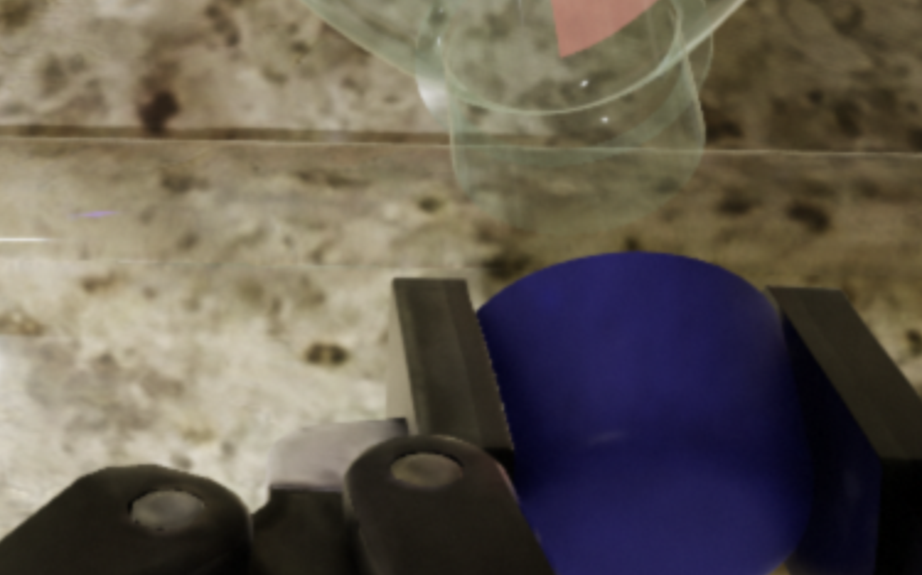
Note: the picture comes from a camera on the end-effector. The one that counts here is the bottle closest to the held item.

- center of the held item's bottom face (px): [616, 359]
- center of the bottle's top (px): [577, 147]
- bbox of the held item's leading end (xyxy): [451, 248, 783, 457]
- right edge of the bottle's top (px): [706, 127]
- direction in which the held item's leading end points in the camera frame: [0.01, -0.68, 0.73]
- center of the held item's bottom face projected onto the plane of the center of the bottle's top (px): [589, 202]
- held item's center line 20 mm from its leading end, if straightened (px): [646, 539]
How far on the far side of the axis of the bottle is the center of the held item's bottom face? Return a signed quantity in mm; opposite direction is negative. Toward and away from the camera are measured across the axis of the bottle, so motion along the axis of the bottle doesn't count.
8.0
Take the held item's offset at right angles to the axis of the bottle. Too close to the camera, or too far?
Too far.
